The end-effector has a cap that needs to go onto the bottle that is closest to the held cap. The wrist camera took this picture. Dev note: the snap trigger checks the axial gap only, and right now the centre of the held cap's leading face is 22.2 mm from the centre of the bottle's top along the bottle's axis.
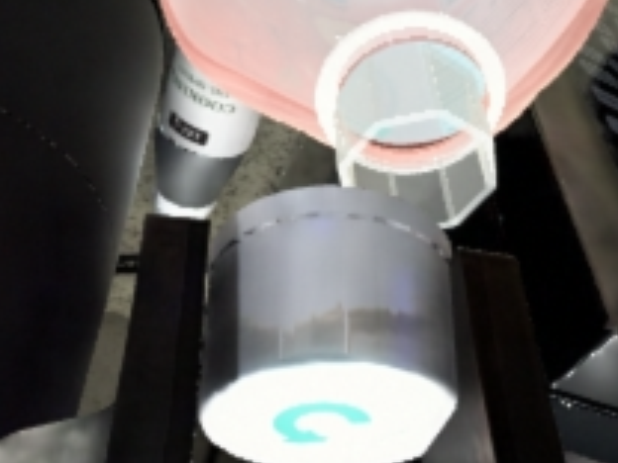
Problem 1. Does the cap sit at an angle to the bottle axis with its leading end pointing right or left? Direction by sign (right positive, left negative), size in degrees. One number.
3

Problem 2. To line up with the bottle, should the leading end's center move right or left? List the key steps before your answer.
Leading end at [331, 263], bottle at [417, 176]
Gap along the axis ≈ 22.2 mm
Pushed straight on, it lands at [325, 156]
Its miss has a component of 89.0 px left
Scale that way ≈ 6.64 px/mm
Offset = 89.0 / 6.64 = 13.4 mm
Answer: Right

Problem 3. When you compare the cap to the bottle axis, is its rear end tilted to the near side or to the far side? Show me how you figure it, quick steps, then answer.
If it were straight, the cap would be seen about 46° from end-on
It's seen about 53° from end-on
Its rear end leans 53 - 46 = 7° to the far side, so its leading end points to the near side
Answer: Far side

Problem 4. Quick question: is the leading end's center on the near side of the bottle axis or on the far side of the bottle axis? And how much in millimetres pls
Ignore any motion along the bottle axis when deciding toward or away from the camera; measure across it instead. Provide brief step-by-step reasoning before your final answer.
Leading end at [331, 263], bottle at [417, 176]
Gap along the axis ≈ 22.2 mm
Pushed straight on, it lands at [325, 156]
Its miss has a component of 32.7 px to the near side
Scale that way ≈ 5.21 px/mm
Offset = 32.7 / 5.21 = 6.3 mm
Answer: Near side, 6.3 mm

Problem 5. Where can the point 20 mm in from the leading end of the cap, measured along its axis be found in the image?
[332, 403]

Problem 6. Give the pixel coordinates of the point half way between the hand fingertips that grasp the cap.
[321, 284]

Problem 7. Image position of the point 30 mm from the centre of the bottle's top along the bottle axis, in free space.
[445, 327]

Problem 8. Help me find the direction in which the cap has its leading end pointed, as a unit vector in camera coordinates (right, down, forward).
[-0.01, -0.83, 0.56]

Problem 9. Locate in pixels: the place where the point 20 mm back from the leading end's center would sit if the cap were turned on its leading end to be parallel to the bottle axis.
[339, 391]
